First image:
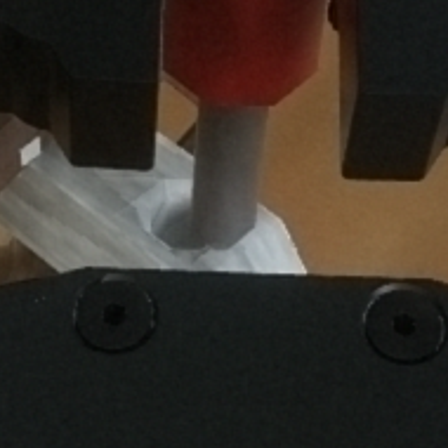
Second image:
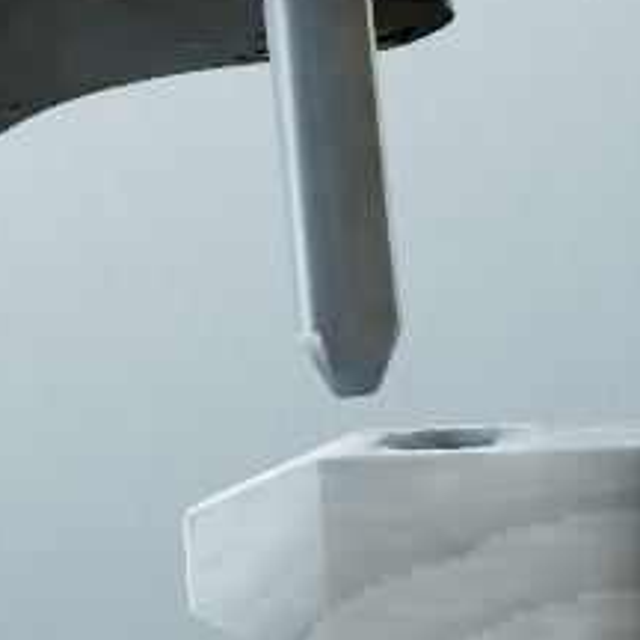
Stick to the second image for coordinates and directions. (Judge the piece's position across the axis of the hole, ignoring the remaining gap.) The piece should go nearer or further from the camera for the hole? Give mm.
Nearer, 3.1 mm.
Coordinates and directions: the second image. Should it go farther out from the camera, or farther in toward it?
Farther in toward the camera, 3.1 mm.
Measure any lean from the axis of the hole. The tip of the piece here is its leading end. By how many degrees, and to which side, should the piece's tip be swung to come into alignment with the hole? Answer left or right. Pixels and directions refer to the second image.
2 degrees, left
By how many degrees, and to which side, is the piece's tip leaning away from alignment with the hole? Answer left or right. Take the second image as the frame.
2 degrees, right
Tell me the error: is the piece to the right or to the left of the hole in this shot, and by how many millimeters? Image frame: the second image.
To the left, 5.7 millimeters
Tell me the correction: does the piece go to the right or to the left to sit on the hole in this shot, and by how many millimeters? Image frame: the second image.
To the right, 5.7 millimeters
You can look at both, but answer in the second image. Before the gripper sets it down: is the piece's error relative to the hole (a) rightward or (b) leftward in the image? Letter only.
b
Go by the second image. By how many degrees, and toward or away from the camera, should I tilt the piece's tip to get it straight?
6 degrees, away from the camera.
